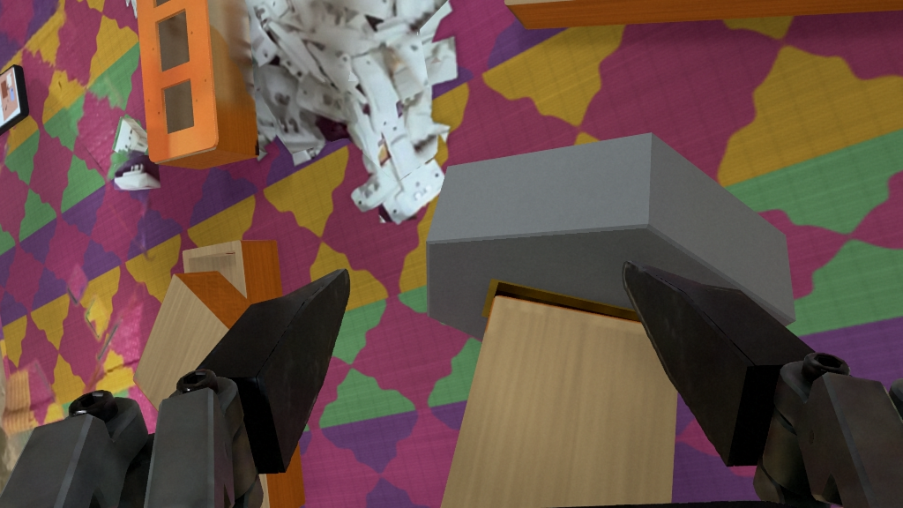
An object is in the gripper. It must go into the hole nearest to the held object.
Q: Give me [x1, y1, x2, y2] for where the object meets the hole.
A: [380, 118, 770, 508]
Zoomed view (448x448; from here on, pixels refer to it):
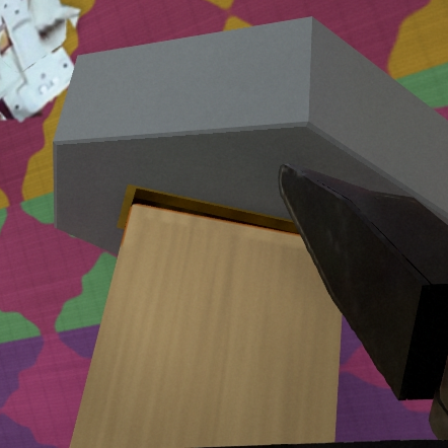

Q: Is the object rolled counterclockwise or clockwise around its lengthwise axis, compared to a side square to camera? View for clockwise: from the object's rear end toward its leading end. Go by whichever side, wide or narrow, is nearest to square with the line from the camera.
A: clockwise

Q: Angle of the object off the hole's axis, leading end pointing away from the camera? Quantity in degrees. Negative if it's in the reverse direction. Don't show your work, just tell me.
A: 0

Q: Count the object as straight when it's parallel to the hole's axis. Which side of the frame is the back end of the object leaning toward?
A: Left

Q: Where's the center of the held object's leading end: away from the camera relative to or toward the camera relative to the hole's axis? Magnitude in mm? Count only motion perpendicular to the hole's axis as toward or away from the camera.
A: away, 1.2 mm

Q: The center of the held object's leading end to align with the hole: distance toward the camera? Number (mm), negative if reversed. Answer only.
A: 1.2

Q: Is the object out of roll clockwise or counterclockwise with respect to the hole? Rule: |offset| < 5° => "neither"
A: counterclockwise

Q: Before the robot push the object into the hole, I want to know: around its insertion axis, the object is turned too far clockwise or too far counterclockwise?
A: Too far counterclockwise
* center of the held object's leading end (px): (229, 241)
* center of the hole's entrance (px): (226, 231)
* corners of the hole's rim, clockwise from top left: (136, 188), (350, 235), (305, 268), (124, 227)
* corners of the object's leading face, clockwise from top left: (132, 202), (345, 242), (319, 277), (137, 239)
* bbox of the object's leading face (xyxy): [132, 202, 345, 277]
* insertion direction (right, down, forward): [0.22, -0.86, 0.47]
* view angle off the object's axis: 68°
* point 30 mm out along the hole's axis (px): (218, 305)
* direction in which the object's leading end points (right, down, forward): [0.26, -0.85, 0.45]
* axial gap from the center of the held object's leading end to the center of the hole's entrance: 3.6 mm
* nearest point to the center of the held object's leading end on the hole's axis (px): (226, 239)
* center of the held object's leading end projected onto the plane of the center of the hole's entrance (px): (230, 232)
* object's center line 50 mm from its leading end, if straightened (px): (215, 373)
